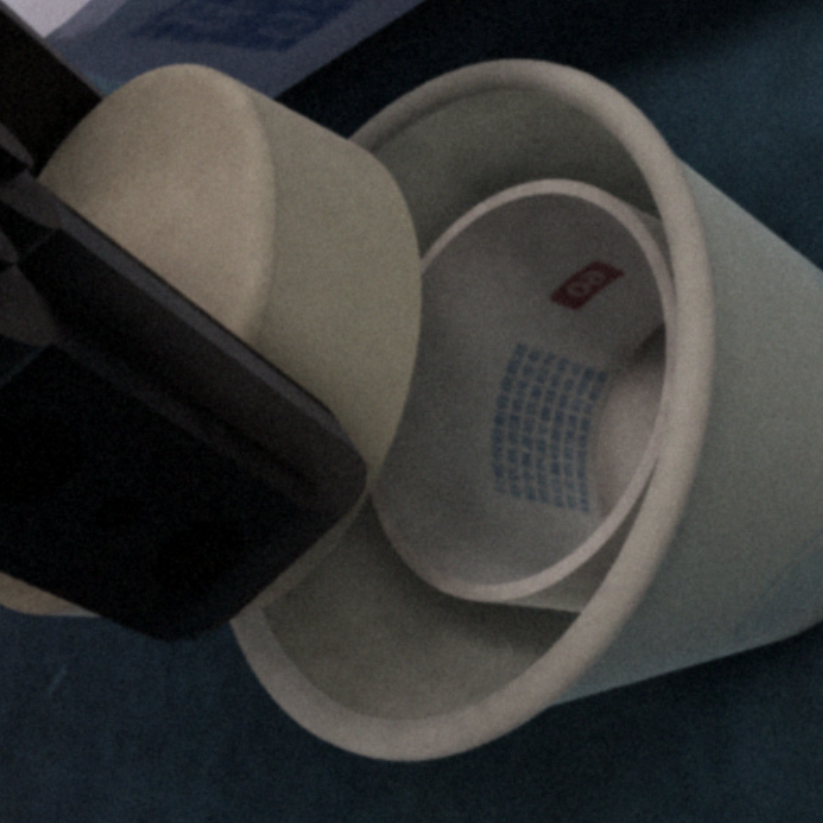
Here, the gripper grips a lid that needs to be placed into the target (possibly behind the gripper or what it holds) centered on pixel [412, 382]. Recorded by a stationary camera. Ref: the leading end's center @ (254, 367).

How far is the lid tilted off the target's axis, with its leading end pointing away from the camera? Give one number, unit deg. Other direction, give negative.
0
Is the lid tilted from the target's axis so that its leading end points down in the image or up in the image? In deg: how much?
down, 1°
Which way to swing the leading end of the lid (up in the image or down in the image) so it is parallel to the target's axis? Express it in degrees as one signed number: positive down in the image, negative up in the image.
-1
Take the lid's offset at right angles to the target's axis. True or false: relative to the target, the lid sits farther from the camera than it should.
True
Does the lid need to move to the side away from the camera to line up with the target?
No
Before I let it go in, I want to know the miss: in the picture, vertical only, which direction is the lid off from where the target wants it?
Down
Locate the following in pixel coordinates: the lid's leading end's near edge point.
(406, 410)
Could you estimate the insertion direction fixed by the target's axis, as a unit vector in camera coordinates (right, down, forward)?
[0.61, 0.27, 0.75]
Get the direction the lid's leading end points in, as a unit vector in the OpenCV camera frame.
[0.61, 0.28, 0.74]
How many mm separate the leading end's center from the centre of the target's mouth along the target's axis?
7.9 mm
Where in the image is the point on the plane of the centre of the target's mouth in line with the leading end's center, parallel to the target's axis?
(313, 382)
